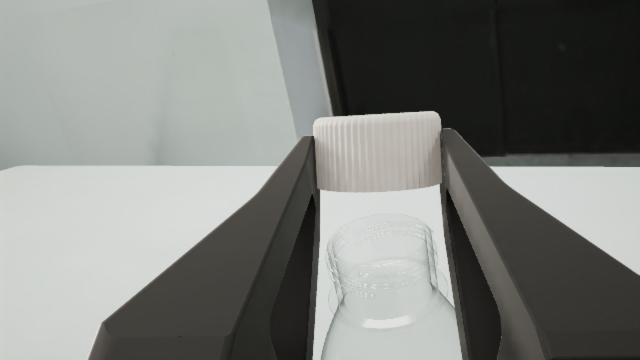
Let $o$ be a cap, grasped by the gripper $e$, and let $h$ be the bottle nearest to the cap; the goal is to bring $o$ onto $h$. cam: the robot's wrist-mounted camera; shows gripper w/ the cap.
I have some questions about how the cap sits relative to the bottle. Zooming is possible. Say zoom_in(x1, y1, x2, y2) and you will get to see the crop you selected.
zoom_in(280, 60, 550, 330)
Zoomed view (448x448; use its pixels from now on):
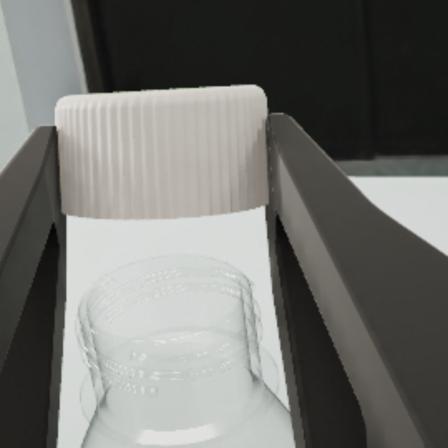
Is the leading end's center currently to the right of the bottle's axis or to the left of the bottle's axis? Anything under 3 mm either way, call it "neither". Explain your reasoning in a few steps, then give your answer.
Leading end at (164, 204), bottle at (163, 295)
Gap along the axis ≈ 15.6 mm
Pushed straight on, it lands at (178, 294)
Its miss has a component of 15.6 px to the right
Scale that way ≈ 6.4 px/mm
Offset = 15.6 / 6.4 = 2.4 mm
Final answer: neither
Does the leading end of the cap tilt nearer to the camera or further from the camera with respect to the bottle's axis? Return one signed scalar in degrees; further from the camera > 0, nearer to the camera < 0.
-17
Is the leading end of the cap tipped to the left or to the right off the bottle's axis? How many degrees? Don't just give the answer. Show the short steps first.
Leading end at (164, 204)
10 mm back along its center line: (161, 137)
If it were straight, that would be at (154, 142)
The difference has a component of 7.7 px to the right
At about 6.82 px/mm, that's 7.7 / 6.82 = 1.1 mm
Its back end leans asin(1.1 / 10) = 6° that way, so its leading end points to the left
Final answer: 6 deg left
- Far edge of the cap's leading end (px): (158, 192)
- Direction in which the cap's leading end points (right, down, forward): [0.06, 0.99, 0.12]
